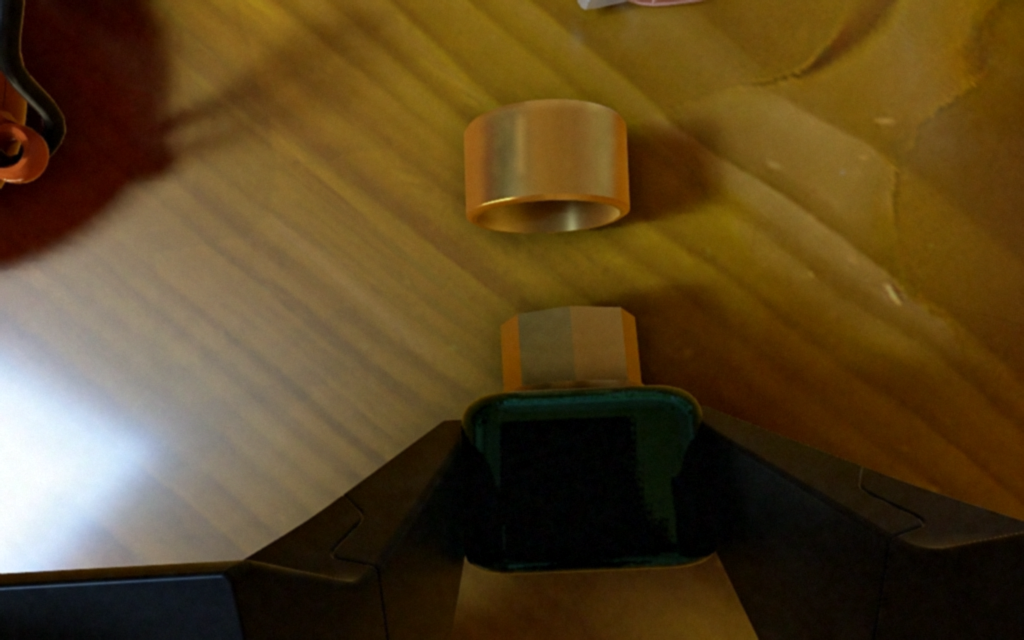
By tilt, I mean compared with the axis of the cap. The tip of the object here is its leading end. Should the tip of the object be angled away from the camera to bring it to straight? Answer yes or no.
no

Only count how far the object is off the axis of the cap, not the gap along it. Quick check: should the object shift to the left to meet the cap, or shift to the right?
It should shift to the left.

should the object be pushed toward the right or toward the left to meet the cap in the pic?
toward the left

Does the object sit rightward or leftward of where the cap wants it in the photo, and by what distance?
Rightward, 3 mm

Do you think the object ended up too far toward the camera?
No
